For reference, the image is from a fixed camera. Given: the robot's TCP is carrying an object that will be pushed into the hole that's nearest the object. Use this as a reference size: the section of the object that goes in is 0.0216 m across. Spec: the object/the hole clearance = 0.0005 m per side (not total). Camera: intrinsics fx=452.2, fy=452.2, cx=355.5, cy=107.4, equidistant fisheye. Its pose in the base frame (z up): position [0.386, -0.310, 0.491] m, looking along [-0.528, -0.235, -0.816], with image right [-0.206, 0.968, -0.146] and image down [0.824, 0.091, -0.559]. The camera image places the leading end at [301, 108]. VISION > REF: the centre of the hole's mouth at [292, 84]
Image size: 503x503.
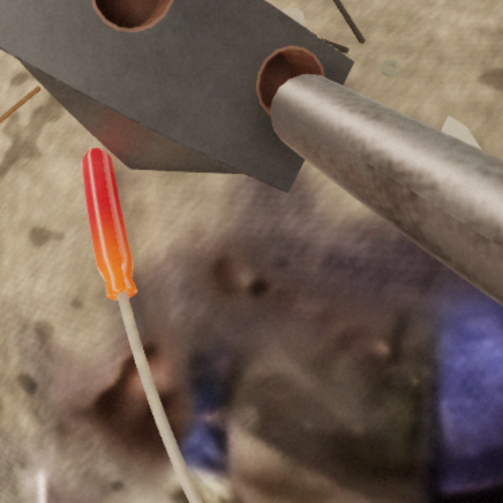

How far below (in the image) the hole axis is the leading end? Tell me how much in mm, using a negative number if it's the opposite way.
6
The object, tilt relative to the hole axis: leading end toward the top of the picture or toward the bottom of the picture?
up
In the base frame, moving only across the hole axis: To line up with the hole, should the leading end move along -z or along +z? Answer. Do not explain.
+z
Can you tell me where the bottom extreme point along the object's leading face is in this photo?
[289, 141]
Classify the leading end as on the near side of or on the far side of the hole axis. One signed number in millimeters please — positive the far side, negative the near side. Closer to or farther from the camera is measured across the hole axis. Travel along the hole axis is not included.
-2
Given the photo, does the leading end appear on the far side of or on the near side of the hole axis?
near side
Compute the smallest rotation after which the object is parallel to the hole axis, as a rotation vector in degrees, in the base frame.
[5, -5, 3]
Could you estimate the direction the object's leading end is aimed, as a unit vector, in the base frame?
[-0.53, -0.76, -0.39]
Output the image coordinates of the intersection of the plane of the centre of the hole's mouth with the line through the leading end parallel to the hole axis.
[280, 101]
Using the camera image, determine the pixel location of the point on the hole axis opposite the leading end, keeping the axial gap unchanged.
[314, 89]
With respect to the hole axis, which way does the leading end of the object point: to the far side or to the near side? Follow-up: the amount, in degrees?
near side, 3.9°
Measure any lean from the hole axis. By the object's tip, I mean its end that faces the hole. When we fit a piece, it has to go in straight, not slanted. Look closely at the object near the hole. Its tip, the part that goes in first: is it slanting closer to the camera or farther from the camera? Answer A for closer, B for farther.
A
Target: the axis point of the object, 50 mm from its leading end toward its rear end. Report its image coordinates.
[415, 177]
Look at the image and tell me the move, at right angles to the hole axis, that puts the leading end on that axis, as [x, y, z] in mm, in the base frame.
[-6.0, 2.7, 1.3]
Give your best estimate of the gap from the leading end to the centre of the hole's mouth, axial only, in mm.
15 mm
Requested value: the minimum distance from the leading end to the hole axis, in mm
7 mm
